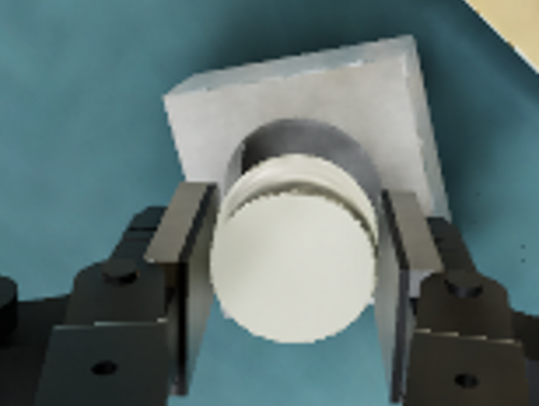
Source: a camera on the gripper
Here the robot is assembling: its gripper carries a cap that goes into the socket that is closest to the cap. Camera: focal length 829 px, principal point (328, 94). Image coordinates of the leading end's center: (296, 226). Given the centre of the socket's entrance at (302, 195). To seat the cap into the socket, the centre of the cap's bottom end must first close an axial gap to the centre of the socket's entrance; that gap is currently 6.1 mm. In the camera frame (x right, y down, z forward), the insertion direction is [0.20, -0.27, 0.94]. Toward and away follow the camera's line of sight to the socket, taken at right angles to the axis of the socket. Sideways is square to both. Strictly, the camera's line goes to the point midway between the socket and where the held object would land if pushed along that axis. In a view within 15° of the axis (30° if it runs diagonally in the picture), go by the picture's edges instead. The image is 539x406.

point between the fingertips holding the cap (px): (295, 248)
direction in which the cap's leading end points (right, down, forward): [-0.02, -0.25, 0.97]
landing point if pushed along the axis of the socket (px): (303, 213)
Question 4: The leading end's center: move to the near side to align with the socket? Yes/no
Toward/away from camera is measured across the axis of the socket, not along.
yes
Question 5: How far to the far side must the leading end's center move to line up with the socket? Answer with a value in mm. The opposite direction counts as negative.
-3
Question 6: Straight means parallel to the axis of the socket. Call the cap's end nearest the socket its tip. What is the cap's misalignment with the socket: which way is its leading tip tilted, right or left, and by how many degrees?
Left, 10 degrees
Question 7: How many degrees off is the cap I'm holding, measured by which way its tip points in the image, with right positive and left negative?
-10°
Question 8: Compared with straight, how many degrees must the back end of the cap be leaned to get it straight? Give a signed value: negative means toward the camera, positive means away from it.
+8°
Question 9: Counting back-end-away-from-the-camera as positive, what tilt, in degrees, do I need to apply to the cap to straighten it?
8 degrees
